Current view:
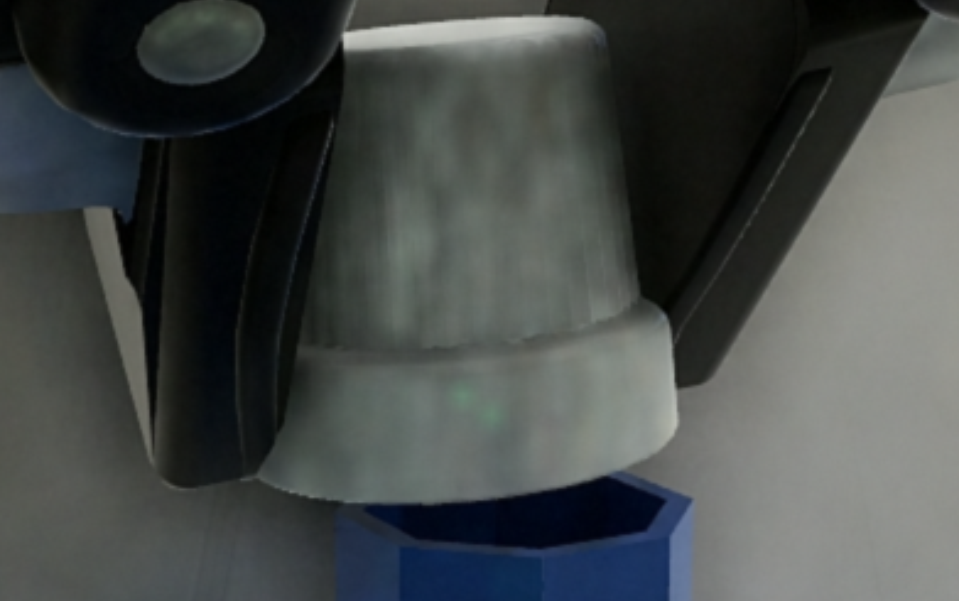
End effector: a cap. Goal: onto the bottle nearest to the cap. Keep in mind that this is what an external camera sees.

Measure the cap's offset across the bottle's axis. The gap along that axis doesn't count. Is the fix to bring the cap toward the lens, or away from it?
Toward the lens, 6 mm.
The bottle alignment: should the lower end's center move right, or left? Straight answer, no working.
right
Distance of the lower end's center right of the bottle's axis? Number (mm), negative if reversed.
-3
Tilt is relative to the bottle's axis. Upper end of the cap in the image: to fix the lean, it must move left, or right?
right
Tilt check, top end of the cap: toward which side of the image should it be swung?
Right
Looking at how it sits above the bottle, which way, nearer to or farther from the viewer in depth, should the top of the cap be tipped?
Away from the viewer
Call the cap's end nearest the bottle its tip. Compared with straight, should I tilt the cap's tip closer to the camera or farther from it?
Closer to the camera.
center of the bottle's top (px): (518, 504)
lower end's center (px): (461, 442)
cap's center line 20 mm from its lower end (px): (427, 99)
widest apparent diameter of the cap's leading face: 434 px
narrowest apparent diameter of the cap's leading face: 122 px
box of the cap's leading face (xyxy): [245, 384, 678, 513]
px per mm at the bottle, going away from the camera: 4.9
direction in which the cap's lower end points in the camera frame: [0.09, 0.97, 0.24]
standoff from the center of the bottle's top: 2 mm
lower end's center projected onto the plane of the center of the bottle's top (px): (461, 478)
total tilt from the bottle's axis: 6 degrees
